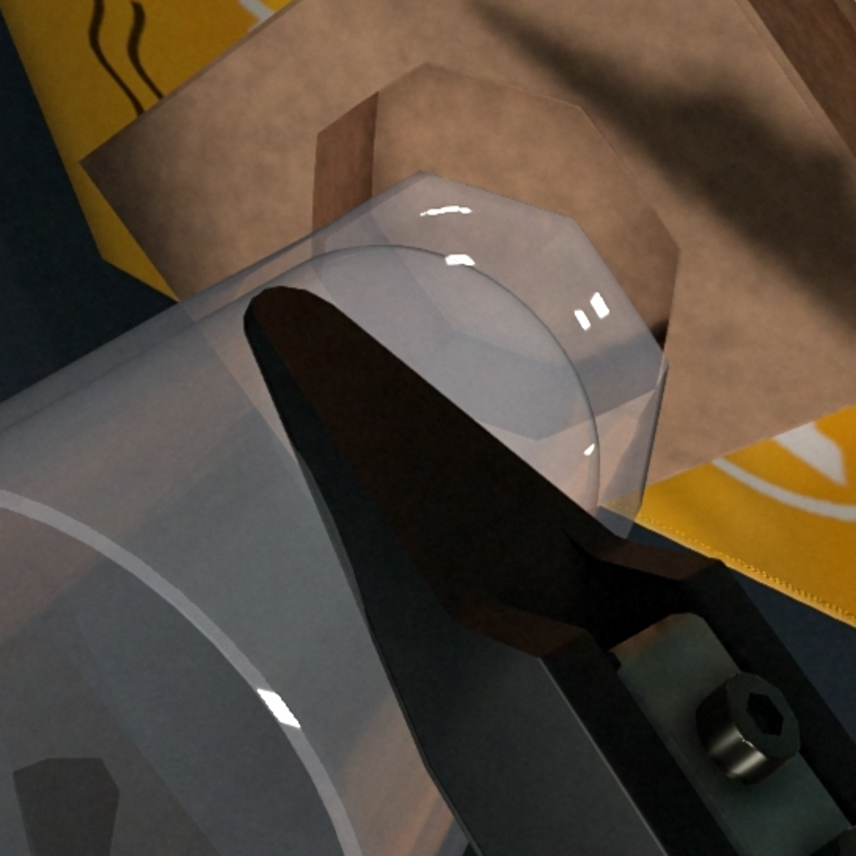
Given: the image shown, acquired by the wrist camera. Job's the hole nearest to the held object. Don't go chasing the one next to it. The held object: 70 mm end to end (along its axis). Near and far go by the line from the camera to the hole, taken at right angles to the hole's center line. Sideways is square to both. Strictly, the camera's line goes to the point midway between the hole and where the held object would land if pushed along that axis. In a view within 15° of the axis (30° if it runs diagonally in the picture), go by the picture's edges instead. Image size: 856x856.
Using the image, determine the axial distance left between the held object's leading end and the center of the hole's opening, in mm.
11.6
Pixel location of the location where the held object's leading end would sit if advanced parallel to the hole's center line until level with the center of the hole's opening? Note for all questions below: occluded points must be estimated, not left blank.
[527, 303]
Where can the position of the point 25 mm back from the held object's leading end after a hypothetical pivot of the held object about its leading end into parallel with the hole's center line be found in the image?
[364, 496]
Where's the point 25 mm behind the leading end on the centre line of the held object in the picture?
[366, 479]
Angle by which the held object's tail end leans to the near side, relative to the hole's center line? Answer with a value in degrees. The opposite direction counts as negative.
4
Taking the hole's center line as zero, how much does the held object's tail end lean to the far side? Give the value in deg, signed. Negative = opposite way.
-4
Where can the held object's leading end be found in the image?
[482, 357]
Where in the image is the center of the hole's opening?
[483, 258]
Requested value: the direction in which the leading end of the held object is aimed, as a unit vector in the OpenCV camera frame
[0.42, -0.30, 0.85]
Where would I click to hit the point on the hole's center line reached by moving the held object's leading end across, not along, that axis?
[435, 309]
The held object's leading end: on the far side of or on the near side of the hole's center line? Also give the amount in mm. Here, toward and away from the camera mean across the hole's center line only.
0.5 mm to the far side
